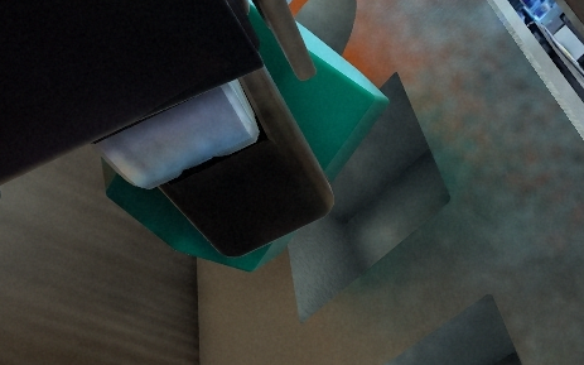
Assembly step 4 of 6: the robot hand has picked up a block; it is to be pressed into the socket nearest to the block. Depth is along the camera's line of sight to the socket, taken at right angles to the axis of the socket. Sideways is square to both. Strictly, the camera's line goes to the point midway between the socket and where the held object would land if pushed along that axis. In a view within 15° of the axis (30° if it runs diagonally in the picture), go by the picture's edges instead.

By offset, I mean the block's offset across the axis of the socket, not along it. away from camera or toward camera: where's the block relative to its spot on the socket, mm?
away from camera, 12 mm
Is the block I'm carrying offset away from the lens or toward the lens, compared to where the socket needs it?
It's offset away from the lens.
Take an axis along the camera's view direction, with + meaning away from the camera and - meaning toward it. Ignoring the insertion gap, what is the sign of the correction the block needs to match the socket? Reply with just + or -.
-
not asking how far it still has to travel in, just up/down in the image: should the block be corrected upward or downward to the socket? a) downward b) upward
a
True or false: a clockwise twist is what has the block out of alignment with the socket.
False
